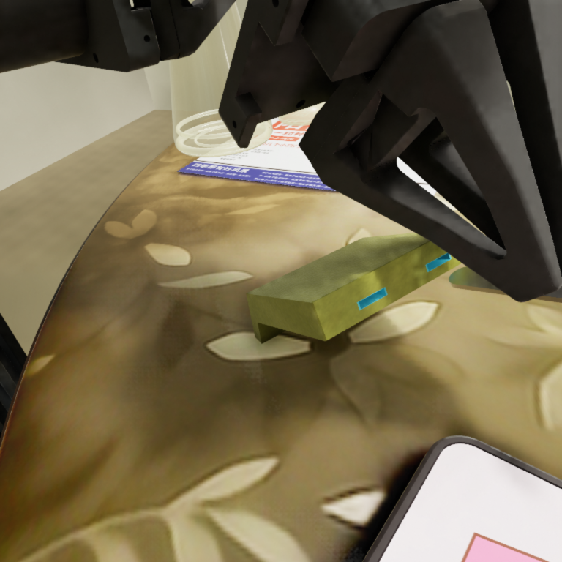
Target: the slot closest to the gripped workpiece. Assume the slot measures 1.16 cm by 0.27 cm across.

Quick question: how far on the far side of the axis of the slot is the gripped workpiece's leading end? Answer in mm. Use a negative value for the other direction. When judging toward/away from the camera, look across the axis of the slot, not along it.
1.6
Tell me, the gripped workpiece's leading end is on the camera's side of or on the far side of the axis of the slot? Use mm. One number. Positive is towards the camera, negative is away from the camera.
-1.6
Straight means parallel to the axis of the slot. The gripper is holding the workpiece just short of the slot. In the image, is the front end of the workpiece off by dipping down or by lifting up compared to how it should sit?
up
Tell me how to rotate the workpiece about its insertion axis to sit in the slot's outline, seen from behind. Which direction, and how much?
Clockwise, 14 degrees
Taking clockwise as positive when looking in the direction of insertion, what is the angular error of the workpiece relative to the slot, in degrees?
-14°
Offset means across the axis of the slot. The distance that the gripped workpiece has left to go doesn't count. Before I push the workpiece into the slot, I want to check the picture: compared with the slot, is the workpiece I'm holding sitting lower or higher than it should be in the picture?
lower
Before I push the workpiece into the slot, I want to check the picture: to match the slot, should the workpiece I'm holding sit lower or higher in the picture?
higher
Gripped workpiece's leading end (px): [452, 275]
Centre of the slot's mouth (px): [438, 261]
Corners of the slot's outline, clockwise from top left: [426, 264], [448, 252], [450, 259], [428, 271]
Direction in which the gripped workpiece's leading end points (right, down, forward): [-0.47, -0.10, 0.88]
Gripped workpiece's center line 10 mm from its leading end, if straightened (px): [475, 276]
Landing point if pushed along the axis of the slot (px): [441, 275]
